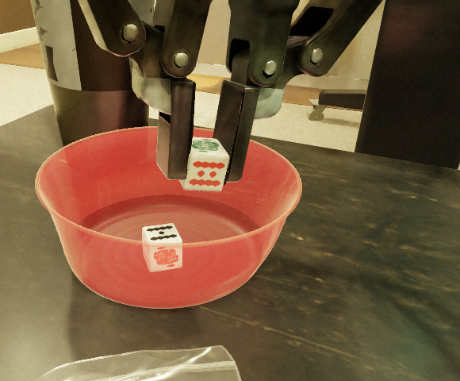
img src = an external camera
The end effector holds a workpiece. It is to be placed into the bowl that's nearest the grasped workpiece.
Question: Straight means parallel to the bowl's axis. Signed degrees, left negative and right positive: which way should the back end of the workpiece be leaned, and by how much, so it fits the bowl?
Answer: -9°
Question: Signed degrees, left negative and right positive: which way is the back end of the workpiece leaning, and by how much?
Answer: +9°
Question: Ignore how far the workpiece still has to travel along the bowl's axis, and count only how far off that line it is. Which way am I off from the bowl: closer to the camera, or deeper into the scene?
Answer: Closer to the camera.
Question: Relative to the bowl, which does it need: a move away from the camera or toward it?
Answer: away
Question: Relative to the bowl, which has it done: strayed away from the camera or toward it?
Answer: toward
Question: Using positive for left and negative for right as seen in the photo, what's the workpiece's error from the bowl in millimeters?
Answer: -12.0 mm
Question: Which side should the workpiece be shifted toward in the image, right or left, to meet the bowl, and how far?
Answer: Left, 12.0 mm
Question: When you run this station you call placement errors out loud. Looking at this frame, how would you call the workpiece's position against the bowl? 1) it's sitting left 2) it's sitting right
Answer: 2
